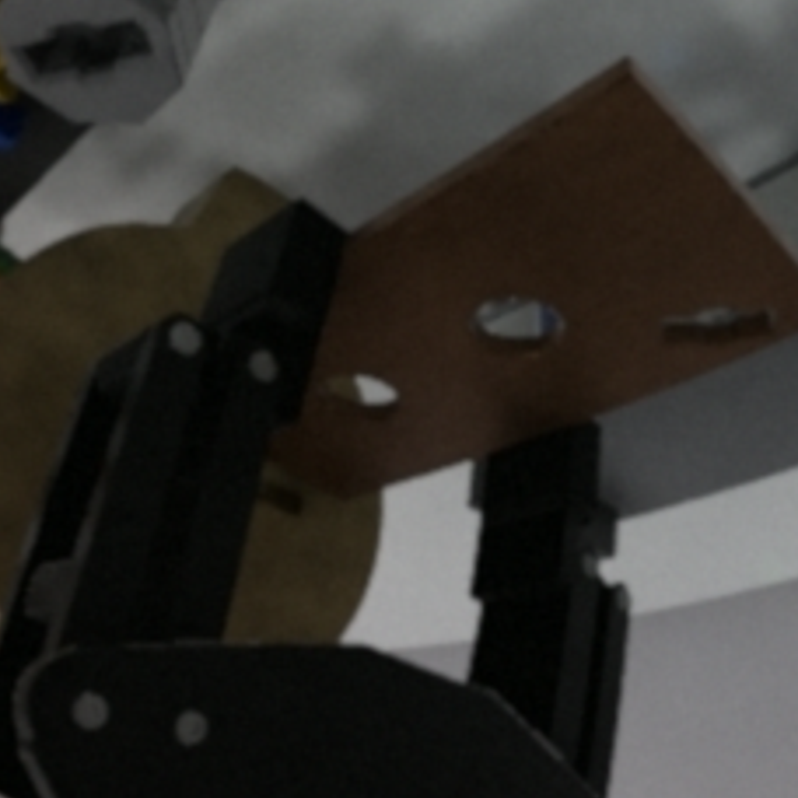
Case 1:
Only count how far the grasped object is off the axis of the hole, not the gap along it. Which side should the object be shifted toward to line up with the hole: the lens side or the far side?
the lens side

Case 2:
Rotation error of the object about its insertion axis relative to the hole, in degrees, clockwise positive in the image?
+4
